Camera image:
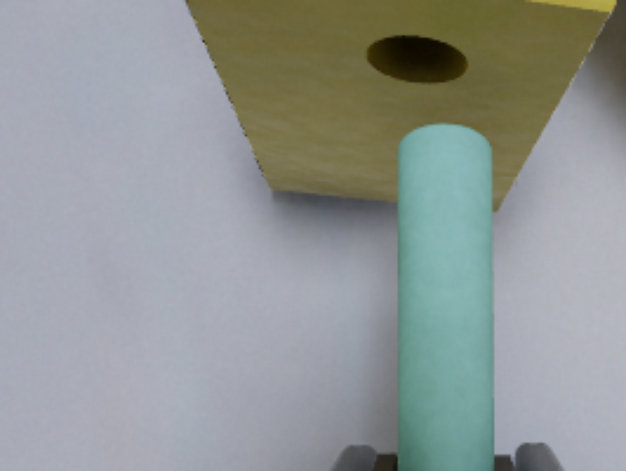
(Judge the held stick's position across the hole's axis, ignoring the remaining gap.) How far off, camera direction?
1.6 mm too far from the camera.
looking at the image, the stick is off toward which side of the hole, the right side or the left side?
the right side
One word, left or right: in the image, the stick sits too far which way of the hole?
right
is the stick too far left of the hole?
no
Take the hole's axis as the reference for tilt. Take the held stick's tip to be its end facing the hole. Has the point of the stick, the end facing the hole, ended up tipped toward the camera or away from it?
Away from it
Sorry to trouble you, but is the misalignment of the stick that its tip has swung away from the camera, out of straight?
Yes
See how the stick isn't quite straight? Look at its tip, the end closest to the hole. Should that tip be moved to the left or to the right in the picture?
Right
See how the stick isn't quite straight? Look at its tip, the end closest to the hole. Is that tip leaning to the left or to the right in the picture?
Left
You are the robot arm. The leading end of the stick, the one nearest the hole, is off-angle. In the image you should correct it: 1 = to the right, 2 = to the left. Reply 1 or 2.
1
